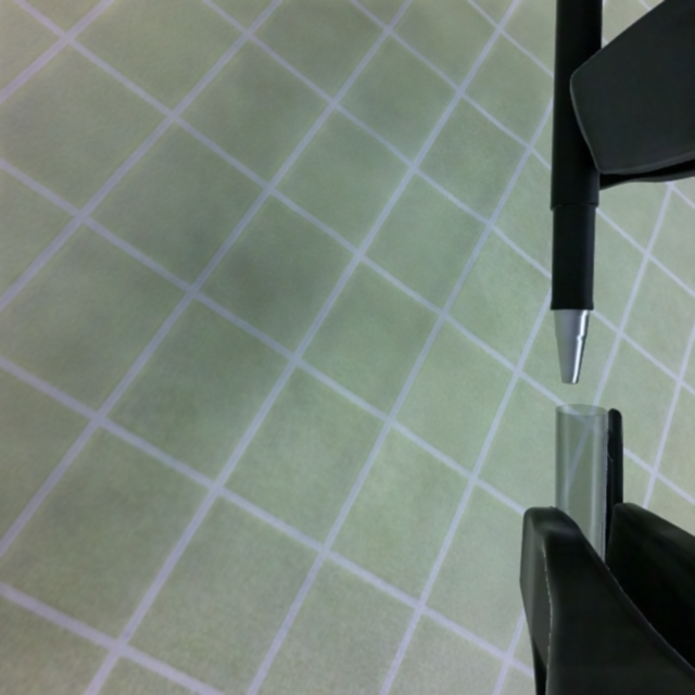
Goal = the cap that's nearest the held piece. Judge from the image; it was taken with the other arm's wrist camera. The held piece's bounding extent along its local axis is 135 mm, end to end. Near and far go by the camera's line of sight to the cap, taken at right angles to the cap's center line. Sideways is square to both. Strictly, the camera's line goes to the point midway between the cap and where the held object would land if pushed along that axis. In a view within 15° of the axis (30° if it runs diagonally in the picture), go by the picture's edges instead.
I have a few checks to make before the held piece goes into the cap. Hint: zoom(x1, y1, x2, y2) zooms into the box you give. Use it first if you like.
zoom(455, 230, 695, 470)
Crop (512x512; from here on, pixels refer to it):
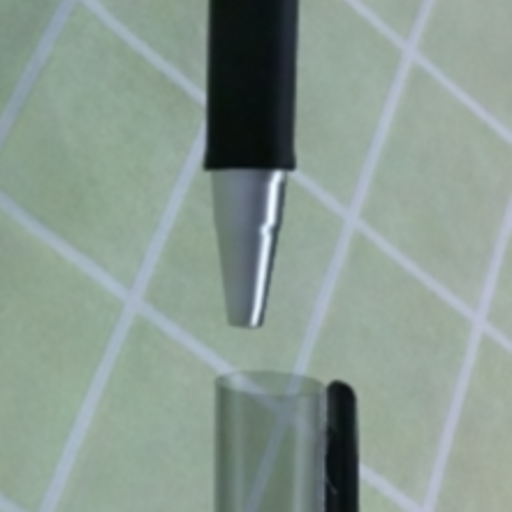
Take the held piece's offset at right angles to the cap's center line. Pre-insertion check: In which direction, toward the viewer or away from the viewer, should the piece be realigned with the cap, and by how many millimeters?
Toward the viewer, 3.9 mm
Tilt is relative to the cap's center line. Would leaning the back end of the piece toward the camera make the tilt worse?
No
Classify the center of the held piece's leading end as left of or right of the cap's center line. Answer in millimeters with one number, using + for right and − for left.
-2.2
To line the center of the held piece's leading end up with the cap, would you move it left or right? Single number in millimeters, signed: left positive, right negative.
-2.2
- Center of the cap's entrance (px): (269, 382)
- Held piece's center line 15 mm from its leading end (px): (248, 175)
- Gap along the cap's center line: 4.6 mm
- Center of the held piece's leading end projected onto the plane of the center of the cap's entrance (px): (244, 372)
